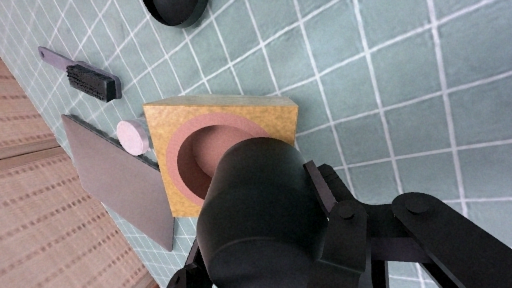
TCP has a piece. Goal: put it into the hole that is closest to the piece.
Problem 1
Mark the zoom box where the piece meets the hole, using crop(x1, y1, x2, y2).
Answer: crop(110, 18, 380, 288)
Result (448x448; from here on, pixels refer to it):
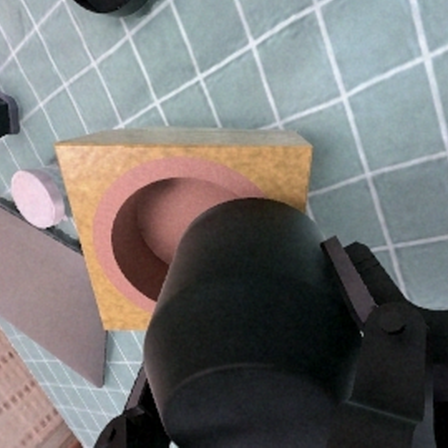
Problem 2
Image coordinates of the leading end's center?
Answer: (252, 270)
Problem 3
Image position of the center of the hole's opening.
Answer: (189, 252)
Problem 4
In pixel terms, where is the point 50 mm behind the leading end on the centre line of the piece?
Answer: (252, 366)
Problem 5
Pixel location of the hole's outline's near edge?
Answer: (197, 178)
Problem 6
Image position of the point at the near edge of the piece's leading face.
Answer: (269, 198)
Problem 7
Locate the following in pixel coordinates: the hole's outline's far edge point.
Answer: (183, 310)
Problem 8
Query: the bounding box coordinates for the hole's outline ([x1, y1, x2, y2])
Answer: [111, 177, 267, 311]
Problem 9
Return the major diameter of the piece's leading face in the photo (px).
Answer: 157 px
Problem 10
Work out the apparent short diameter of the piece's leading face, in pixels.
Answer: 130 px
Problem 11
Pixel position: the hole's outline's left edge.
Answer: (111, 239)
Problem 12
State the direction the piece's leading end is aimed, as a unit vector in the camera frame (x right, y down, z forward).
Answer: [0.04, -0.39, 0.92]
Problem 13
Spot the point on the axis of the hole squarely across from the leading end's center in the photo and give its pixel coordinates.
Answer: (187, 258)
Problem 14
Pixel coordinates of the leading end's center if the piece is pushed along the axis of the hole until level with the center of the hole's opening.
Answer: (252, 264)
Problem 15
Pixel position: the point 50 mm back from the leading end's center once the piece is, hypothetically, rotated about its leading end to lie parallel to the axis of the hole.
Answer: (254, 367)
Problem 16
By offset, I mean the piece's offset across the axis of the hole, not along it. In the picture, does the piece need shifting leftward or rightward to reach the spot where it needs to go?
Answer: It needs shifting leftward.
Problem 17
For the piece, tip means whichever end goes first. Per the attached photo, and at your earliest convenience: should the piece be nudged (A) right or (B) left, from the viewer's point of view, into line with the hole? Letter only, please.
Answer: B
